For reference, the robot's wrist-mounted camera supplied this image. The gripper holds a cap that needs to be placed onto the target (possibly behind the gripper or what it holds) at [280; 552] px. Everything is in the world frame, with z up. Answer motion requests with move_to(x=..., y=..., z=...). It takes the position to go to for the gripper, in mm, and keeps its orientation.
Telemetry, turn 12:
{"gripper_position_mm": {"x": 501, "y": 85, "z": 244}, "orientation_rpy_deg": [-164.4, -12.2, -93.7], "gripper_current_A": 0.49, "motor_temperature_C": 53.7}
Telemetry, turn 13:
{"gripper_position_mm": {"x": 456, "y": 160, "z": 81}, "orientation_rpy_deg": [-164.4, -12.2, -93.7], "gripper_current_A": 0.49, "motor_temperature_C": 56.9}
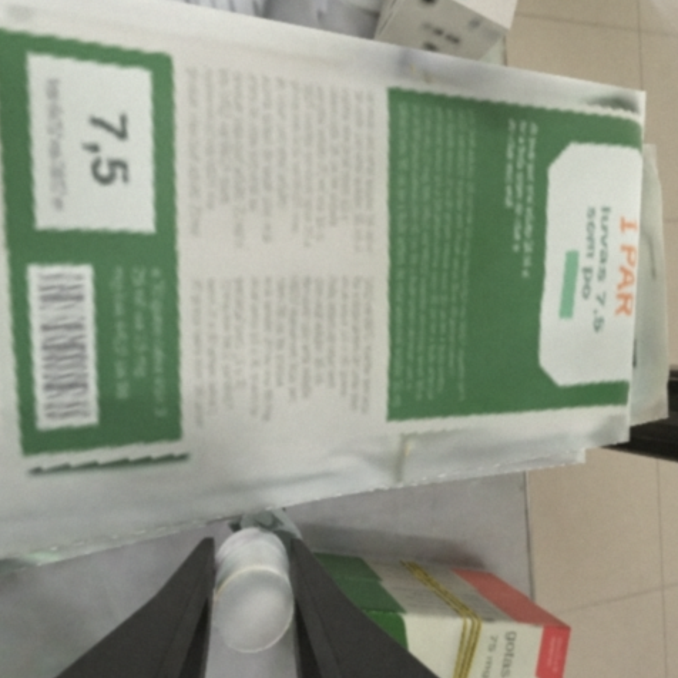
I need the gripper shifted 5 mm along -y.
move_to(x=456, y=155, z=81)
